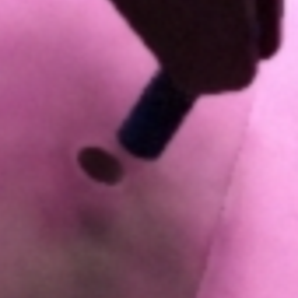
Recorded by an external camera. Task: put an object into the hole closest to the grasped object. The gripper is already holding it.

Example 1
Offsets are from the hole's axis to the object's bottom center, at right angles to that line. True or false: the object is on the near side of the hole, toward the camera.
True
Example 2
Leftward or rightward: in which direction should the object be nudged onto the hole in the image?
Leftward
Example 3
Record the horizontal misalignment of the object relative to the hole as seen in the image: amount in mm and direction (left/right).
3.4 mm right
